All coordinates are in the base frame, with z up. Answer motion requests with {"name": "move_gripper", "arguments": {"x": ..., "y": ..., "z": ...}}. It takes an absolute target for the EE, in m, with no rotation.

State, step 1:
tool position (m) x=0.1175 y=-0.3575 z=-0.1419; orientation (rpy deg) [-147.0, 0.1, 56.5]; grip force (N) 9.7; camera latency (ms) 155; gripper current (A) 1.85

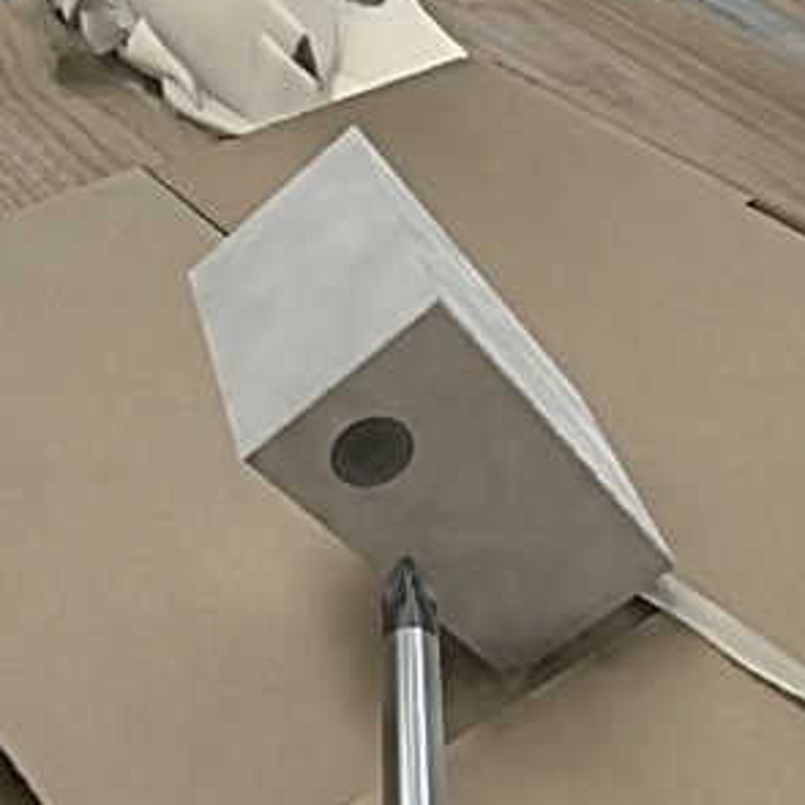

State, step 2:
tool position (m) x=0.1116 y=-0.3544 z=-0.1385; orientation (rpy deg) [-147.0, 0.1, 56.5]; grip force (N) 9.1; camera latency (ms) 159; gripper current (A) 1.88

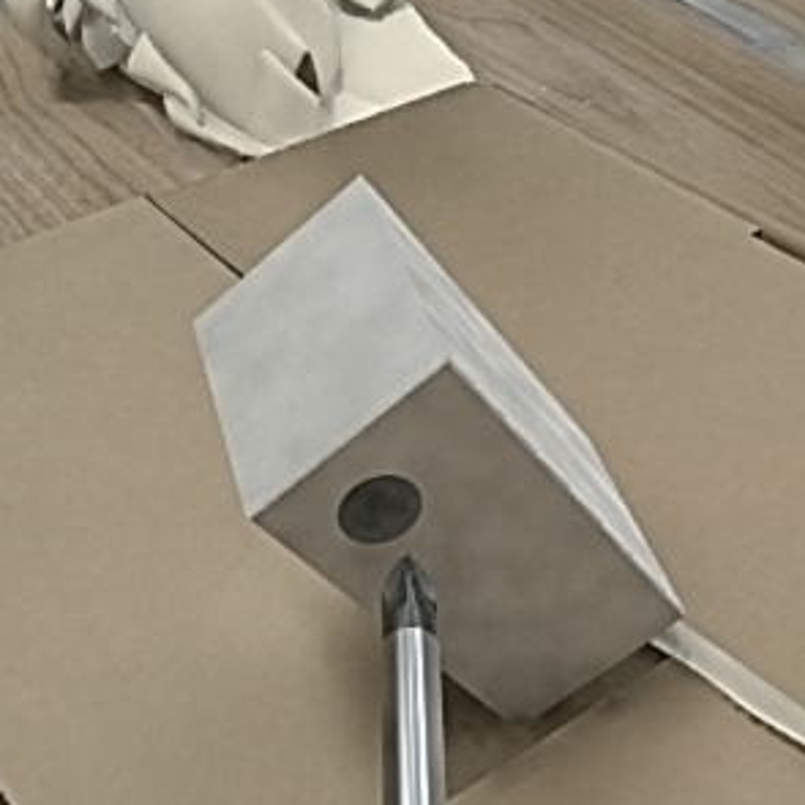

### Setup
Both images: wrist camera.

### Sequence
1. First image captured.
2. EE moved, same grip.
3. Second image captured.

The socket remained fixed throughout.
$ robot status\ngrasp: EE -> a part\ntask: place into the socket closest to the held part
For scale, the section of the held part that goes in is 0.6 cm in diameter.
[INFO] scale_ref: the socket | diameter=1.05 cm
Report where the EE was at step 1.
x=0.1175 y=-0.3575 z=-0.1419
